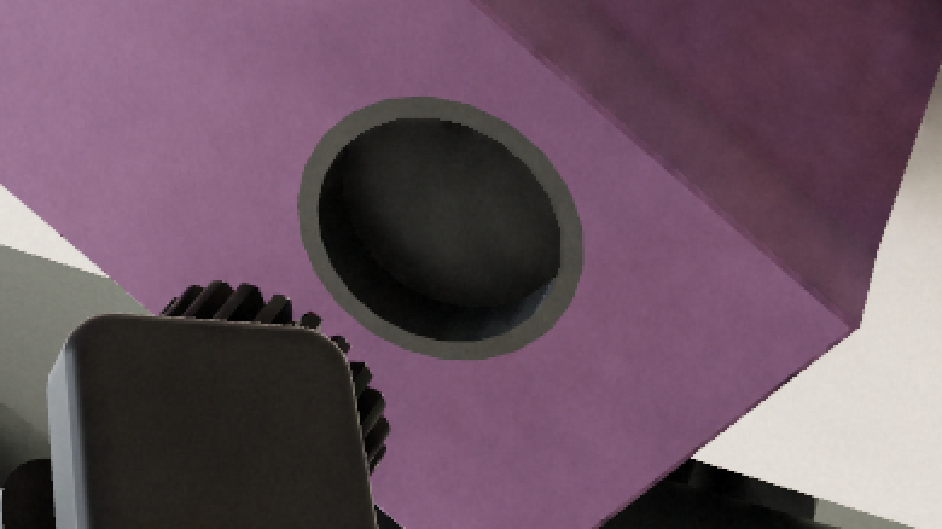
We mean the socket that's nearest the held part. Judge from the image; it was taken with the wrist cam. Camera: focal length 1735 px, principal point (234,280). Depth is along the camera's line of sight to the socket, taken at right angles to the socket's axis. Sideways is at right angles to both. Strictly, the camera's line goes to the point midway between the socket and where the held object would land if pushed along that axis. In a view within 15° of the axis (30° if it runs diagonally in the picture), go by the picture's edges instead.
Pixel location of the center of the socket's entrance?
(436,233)

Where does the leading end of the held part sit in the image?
(274,381)

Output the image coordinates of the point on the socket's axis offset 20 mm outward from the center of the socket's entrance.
(366,339)

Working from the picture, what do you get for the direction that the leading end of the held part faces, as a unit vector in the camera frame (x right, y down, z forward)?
[0.50, -0.61, 0.62]

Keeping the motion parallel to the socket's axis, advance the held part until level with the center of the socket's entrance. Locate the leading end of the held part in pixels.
(402,202)

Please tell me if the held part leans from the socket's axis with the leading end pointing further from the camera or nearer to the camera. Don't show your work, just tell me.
nearer

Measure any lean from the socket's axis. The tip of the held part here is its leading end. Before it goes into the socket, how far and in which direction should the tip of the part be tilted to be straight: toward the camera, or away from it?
13° away from the camera

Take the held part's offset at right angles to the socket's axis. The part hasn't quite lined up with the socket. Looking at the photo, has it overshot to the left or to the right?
It has overshot to the left.

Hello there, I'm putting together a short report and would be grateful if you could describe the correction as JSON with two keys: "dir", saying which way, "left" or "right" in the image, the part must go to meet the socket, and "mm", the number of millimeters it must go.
{"dir": "right", "mm": 4}

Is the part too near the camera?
Yes

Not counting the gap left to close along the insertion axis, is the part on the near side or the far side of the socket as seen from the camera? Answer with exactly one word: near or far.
near
